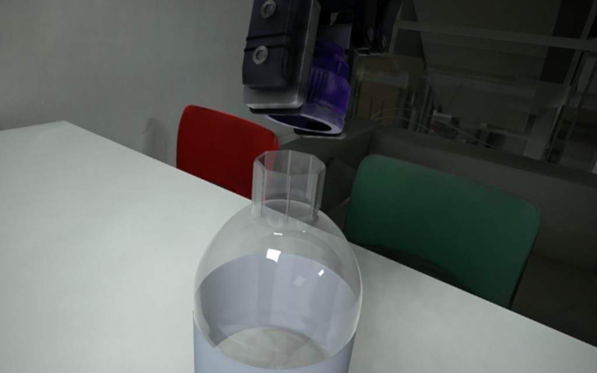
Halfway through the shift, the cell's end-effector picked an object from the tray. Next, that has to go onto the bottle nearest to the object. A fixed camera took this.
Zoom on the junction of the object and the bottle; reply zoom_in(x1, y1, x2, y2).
zoom_in(200, 20, 390, 210)
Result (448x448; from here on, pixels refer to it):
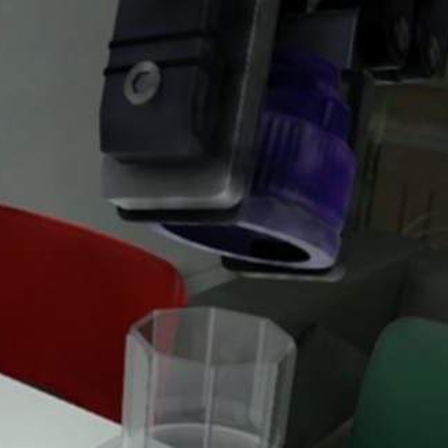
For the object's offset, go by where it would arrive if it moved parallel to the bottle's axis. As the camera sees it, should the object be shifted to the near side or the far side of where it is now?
the near side
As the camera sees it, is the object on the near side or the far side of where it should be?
the far side
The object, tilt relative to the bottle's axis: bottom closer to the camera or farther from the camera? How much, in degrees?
Closer, 26°
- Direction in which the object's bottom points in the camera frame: [-0.23, 0.97, -0.03]
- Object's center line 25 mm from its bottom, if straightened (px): [250, 76]
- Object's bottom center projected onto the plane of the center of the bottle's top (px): [227, 322]
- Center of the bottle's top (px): [213, 335]
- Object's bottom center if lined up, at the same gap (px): [221, 251]
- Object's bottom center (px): [234, 241]
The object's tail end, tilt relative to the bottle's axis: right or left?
Right
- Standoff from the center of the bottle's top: 13.7 mm
